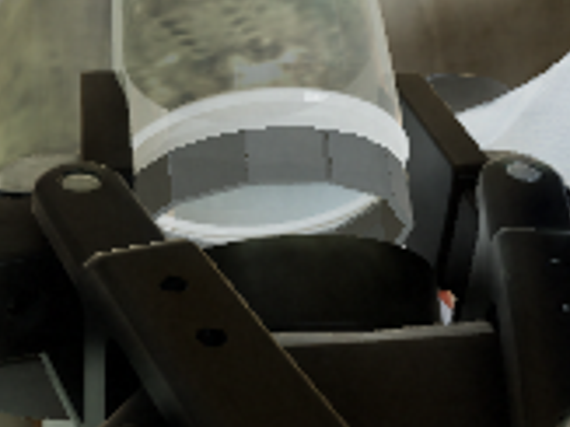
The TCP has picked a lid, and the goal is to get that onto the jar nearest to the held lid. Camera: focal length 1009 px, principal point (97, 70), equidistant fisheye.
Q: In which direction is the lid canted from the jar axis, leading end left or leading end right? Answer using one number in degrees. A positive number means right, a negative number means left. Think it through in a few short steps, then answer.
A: Leading end at (273, 306)
10 mm back along its center line: (278, 367)
If it were straight, that would be at (279, 368)
The difference has a component of 0.1 px left
At about 6.74 px/mm, that's 0.1 / 6.74 = 0.0 mm
Its rear end leans asin(0.0 / 10) = 0° that way
=> 0

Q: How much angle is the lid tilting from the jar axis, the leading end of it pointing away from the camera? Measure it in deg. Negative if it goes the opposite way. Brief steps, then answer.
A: If it were straight, the lid would be seen about 70° from end-on
It's seen about 68° from end-on
Its rear end leans 70 - 68 = 2° towards the camera, so its leading end points away from the camera
=> 2

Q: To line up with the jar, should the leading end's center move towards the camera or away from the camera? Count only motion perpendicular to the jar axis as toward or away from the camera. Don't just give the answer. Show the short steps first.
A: Leading end at (273, 306), jar at (268, 247)
Gap along the axis ≈ 8.2 mm
Pushed straight on, it lands at (268, 257)
Its miss has a component of 9.5 px away from the camera
Scale that way ≈ 2.58 px/mm
Offset = 9.5 / 2.58 = 3.7 mm
=> Towards
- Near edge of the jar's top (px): (261, 180)
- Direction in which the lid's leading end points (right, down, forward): [-0.01, -0.81, 0.58]
